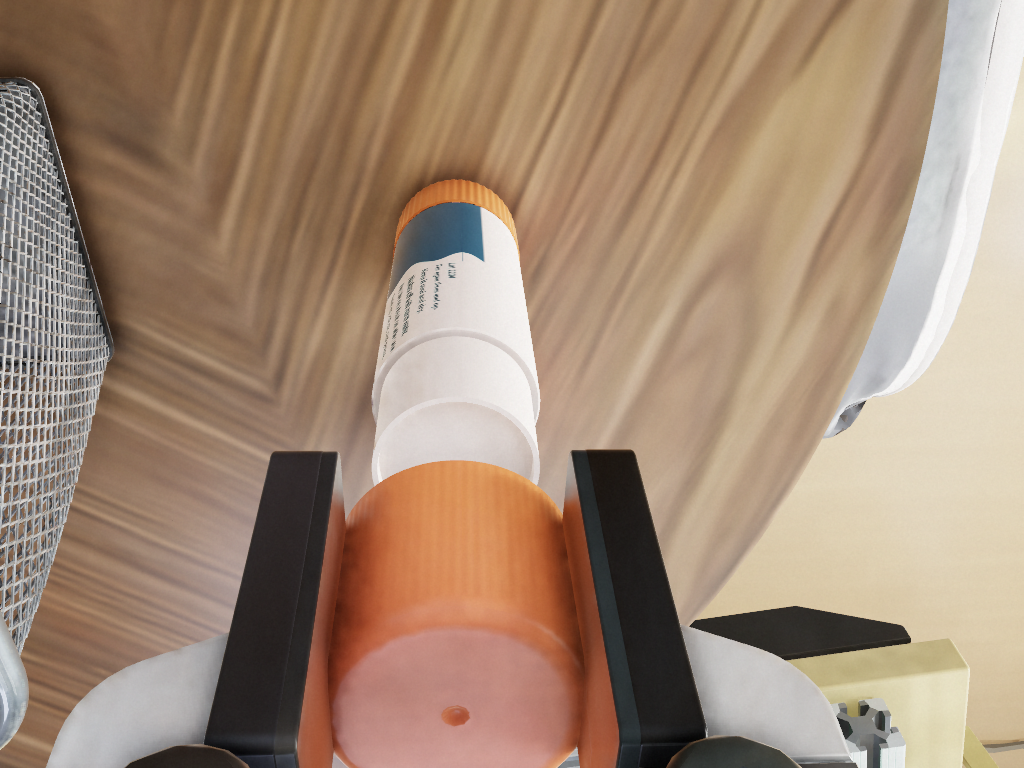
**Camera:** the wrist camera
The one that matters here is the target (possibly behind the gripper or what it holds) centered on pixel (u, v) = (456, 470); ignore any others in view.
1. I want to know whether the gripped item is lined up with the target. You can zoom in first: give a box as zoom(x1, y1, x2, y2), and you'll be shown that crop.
zoom(70, 148, 690, 768)
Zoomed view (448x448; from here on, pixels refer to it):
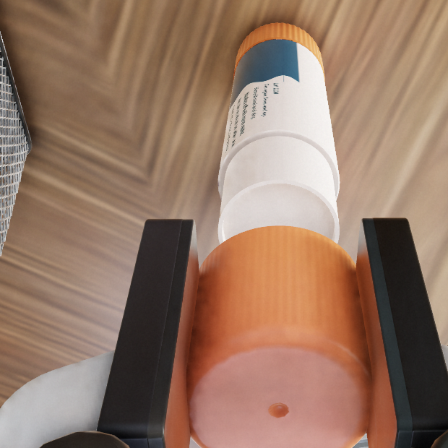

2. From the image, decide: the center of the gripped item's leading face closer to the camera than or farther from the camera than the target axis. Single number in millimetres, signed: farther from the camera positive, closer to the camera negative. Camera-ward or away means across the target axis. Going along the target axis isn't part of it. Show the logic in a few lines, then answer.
Leading end at (278, 294), target at (279, 233)
Gap along the axis ≈ 24.0 mm
Pushed straight on, it lands at (279, 217)
Its miss has a component of 16.3 px closer to the camera
Scale that way ≈ 4.3 px/mm
Offset = 16.3 / 4.3 = 3.8 mm
Answer: -3.8

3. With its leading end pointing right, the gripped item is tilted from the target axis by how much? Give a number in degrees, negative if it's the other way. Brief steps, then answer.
Leading end at (278, 294)
20 mm back along its center line: (278, 386)
If it were straight, that would be at (278, 385)
The difference has a component of 0.5 px right
At about 7.16 px/mm, that's 0.5 / 7.16 = 0.1 mm
Its back end leans asin(0.1 / 20) = 0° that way
Answer: 0
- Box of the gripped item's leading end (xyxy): [194, 224, 362, 357]
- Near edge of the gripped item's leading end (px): (279, 224)
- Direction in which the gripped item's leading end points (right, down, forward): [-0.05, -0.49, 0.87]
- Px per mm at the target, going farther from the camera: 4.2
